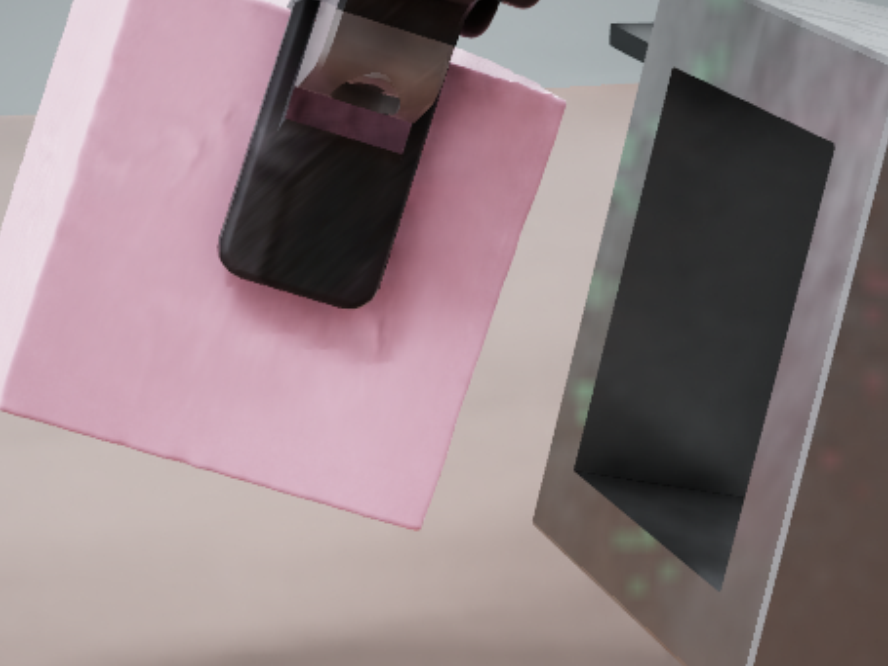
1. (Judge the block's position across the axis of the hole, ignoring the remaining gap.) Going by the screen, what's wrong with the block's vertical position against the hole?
It's low
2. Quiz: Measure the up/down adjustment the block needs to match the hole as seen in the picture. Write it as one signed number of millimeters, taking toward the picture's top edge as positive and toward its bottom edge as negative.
+1.1 mm
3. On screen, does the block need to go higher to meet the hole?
Yes
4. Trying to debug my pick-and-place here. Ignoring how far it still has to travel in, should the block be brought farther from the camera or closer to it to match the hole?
Closer
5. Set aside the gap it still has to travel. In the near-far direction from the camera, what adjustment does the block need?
Move it nearer the camera.
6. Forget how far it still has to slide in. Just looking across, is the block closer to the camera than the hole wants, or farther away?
farther away
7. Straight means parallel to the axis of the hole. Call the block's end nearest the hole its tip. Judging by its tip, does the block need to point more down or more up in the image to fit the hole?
up
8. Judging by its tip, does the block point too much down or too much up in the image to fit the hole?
down
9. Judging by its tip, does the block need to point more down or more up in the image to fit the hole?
up
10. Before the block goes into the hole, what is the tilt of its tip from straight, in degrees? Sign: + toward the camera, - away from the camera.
+6°
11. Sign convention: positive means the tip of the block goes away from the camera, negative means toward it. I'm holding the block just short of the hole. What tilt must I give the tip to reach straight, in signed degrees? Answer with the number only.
6
